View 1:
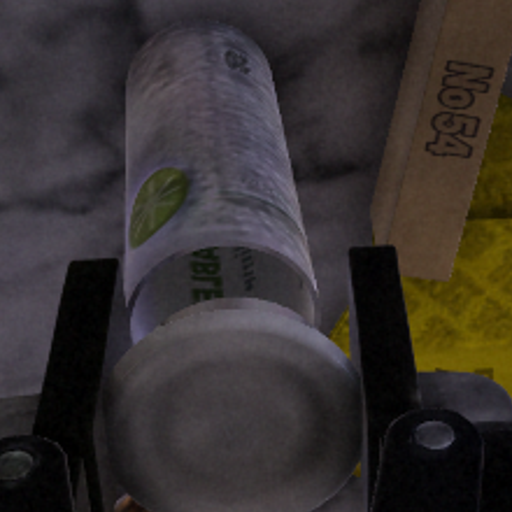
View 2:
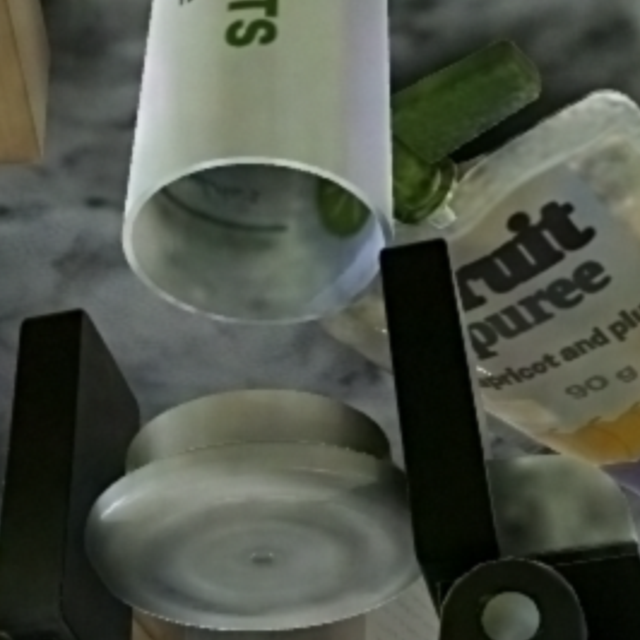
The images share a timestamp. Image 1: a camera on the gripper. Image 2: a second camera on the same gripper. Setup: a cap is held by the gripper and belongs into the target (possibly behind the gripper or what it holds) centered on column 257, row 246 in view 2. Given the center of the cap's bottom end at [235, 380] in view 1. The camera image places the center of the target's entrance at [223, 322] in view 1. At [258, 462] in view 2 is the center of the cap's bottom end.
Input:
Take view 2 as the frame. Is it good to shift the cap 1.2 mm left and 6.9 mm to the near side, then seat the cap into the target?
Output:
Not yet. Tilt the cap's back end 4 deg left, pivoting on its leading end. Then make that move, and push it straight in.

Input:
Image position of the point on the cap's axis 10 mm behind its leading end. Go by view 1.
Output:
[234, 429]

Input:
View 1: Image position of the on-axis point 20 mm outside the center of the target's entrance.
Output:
[231, 407]

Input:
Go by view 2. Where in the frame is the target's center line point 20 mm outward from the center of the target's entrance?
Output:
[249, 402]

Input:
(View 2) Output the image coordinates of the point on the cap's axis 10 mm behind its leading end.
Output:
[262, 550]

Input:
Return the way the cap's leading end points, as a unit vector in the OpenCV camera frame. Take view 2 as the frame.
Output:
[-0.02, -0.77, 0.63]

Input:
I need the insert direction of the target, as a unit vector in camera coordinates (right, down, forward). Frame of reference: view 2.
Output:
[0.05, -0.78, 0.62]

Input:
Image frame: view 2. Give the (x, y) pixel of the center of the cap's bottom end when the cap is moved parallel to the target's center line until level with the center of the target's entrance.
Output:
[266, 284]

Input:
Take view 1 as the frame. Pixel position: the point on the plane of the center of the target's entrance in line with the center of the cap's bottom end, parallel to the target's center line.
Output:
[225, 284]
